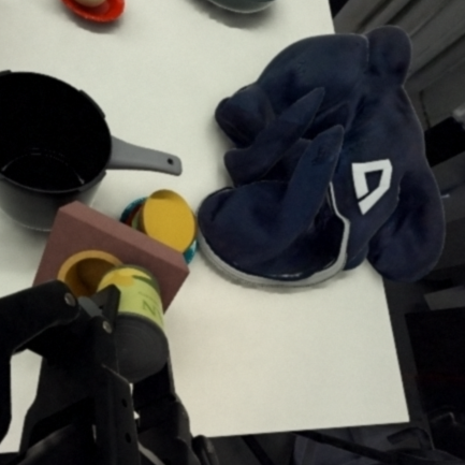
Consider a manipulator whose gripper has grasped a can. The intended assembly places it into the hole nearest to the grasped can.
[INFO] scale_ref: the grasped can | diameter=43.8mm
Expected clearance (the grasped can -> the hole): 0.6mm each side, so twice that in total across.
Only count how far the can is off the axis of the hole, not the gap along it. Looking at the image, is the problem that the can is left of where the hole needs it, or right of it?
It's right of it.
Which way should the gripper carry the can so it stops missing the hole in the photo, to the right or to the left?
It should carry it to the left.
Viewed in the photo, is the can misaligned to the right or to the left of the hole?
Right
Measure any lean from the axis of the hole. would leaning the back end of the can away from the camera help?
no
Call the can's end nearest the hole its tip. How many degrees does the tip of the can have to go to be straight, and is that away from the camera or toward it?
2°, away from the camera
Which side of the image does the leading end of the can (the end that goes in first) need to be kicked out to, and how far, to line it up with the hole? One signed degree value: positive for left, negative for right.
-3°
